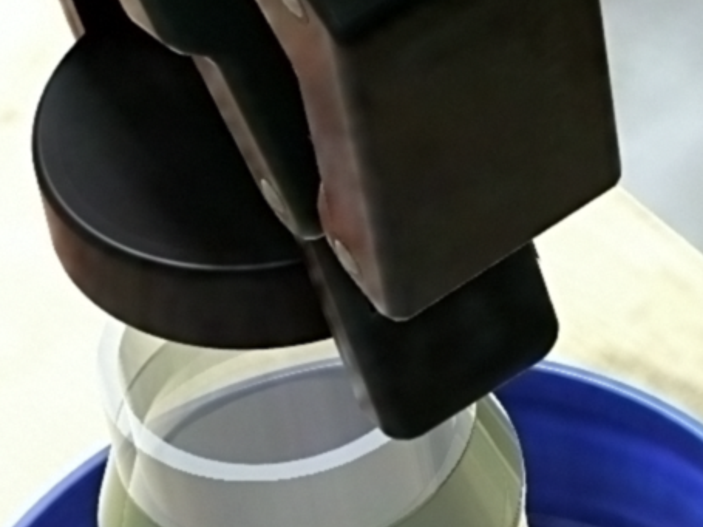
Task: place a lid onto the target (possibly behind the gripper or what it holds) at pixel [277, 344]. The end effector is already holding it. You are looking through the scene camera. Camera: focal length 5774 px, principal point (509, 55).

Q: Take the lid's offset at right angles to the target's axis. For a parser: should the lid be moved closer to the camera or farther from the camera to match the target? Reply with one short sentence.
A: It should be moved farther from the camera.
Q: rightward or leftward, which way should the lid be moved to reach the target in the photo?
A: leftward
